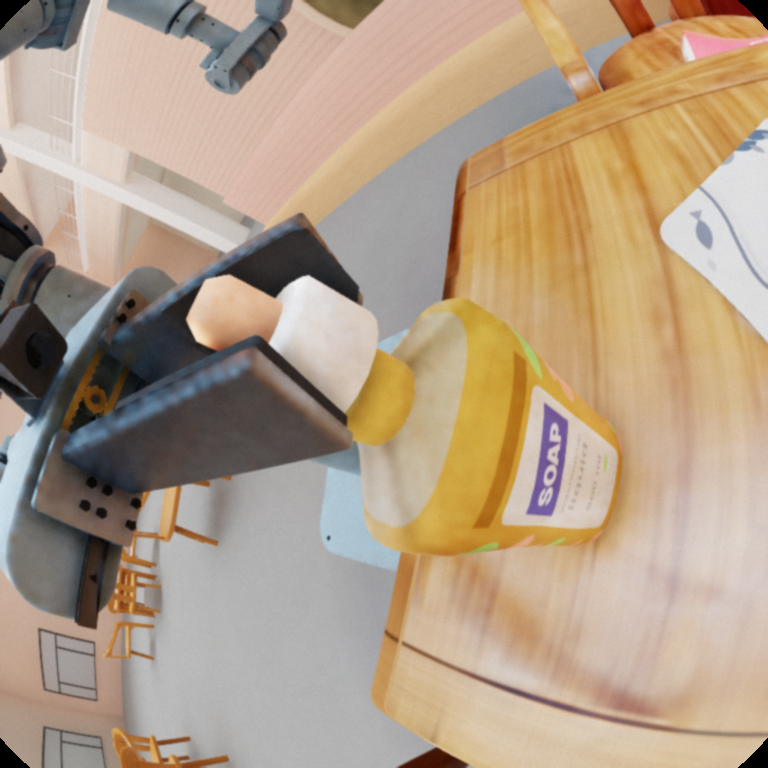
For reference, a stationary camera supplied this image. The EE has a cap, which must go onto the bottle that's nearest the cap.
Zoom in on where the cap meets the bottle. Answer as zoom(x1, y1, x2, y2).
zoom(180, 190, 480, 490)
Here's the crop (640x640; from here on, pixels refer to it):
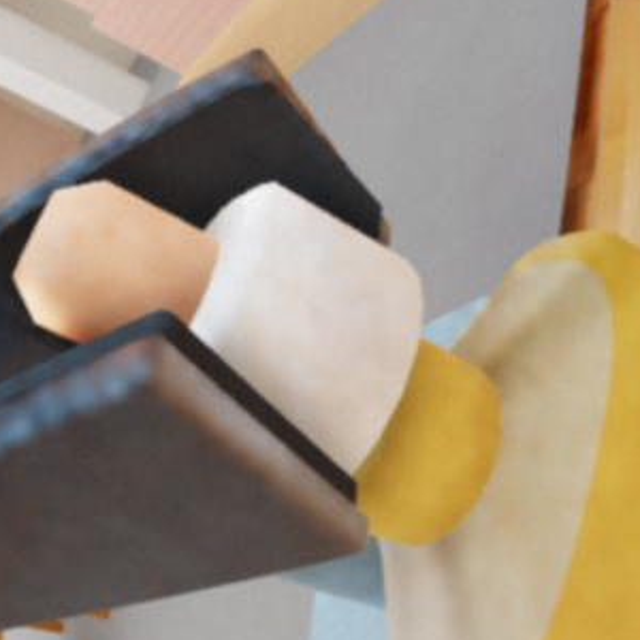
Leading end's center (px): (334, 381)
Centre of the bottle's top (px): (334, 412)
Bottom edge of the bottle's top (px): (293, 510)
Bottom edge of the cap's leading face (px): (276, 508)
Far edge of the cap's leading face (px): (289, 365)
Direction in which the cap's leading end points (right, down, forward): [0.76, 0.38, 0.52]
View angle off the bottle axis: 61°
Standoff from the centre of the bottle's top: 3.8 mm
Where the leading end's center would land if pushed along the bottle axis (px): (361, 393)
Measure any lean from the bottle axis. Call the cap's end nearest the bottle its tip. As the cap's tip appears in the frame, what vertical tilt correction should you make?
Tip tilted up
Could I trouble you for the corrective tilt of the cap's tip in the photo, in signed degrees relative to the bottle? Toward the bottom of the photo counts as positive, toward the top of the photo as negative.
-2°
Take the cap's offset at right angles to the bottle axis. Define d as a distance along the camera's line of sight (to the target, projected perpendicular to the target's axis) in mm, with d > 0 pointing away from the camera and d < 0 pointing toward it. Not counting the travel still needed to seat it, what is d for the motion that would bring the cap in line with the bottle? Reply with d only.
4.0
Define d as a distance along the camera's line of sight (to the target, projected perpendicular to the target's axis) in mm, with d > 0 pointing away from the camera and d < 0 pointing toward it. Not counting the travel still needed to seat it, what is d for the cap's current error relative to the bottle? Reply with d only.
-4.0
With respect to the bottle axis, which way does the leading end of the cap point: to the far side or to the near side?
Near side
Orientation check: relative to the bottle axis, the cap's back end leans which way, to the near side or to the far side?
Far side
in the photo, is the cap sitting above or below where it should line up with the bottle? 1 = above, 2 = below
1
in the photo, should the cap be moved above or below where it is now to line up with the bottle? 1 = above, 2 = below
2
